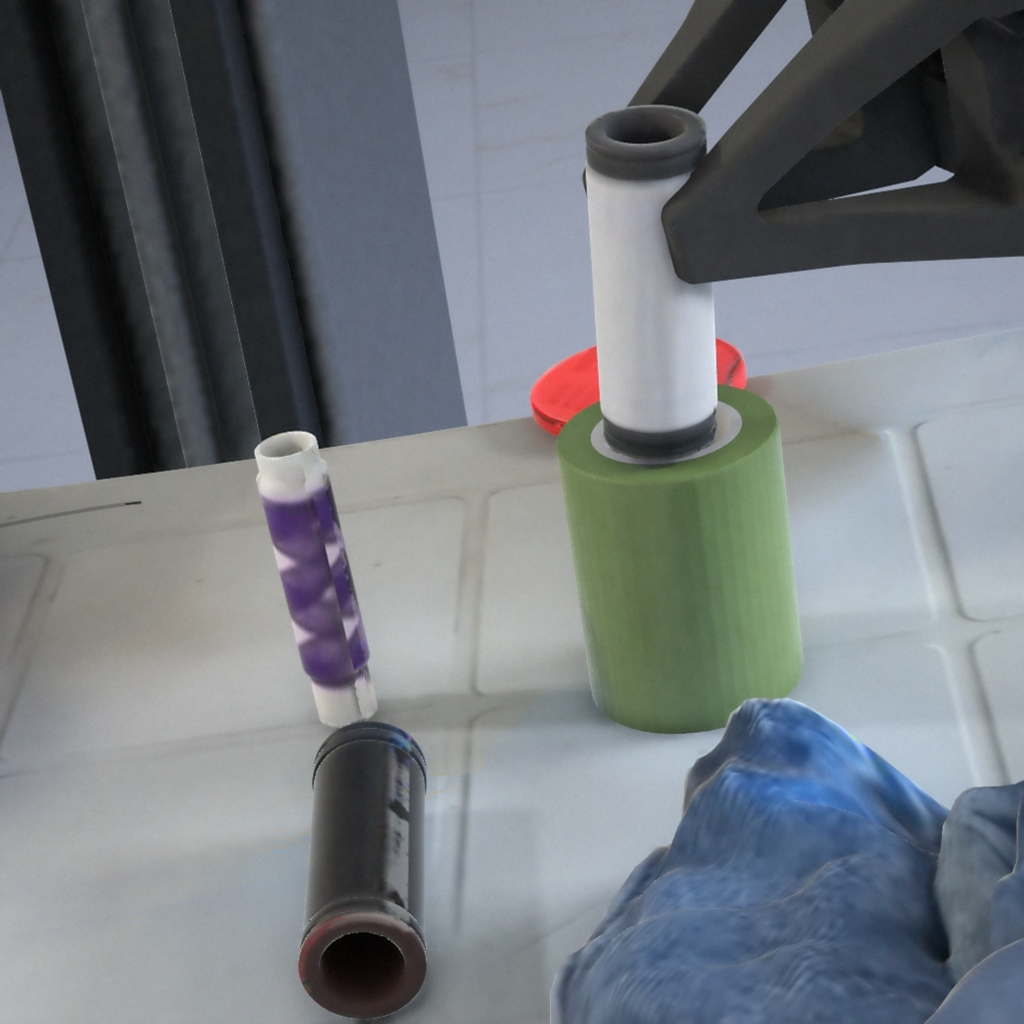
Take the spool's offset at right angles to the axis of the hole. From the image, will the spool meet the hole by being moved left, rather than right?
No
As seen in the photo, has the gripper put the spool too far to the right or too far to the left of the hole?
It has put it too far to the left.
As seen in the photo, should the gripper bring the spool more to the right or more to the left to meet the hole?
It should bring it more to the right.
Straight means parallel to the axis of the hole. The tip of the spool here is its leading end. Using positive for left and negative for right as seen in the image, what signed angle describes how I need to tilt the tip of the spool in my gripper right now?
-4°
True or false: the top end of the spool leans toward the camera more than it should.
True
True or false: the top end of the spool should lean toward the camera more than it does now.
False
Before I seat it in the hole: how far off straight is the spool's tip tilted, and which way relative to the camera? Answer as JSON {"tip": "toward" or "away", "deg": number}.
{"tip": "away", "deg": 4}
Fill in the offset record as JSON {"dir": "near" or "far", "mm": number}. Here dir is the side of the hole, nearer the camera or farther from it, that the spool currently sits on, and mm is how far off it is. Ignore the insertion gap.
{"dir": "near", "mm": 5.5}
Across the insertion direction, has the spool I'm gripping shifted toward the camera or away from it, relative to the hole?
It has shifted toward the camera.
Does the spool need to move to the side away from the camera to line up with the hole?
Yes
